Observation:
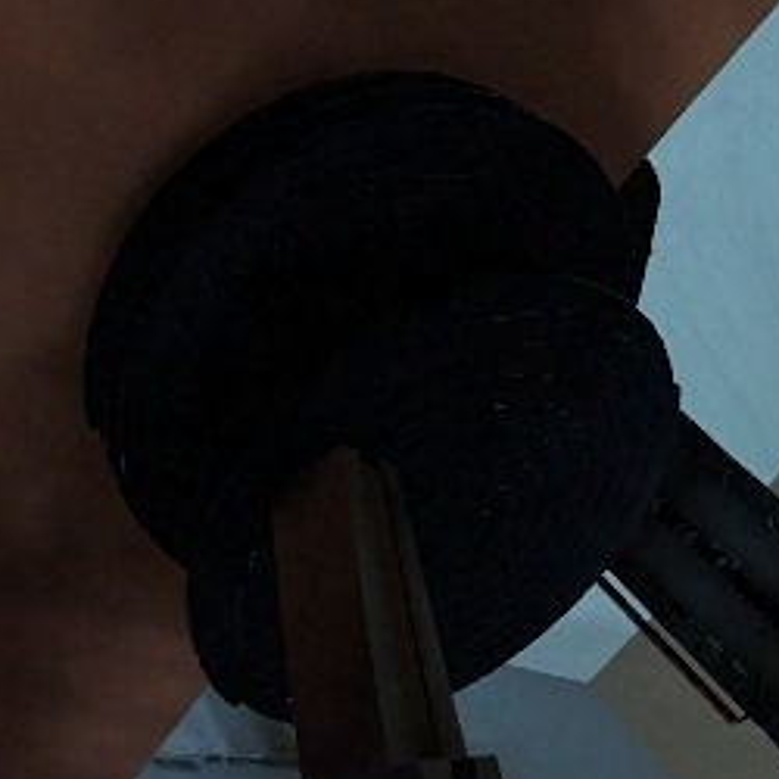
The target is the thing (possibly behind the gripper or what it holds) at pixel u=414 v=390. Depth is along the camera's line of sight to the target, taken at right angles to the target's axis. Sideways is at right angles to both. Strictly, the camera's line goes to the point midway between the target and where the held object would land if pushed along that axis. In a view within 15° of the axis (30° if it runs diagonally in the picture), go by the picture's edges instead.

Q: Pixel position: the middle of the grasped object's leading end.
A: [458, 531]
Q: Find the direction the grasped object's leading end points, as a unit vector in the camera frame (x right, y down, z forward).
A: [-0.53, -0.60, 0.60]
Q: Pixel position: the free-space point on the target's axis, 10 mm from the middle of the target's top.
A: [440, 416]
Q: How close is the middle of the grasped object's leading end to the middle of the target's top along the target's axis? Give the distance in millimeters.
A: 18.0 mm
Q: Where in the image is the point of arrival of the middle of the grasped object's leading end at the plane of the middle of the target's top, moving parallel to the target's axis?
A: [414, 480]
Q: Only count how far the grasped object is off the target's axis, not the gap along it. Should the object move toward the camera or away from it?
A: toward
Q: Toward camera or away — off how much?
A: 21.6 mm away from the camera.
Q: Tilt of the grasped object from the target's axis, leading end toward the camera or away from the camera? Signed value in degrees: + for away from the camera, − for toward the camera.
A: -1
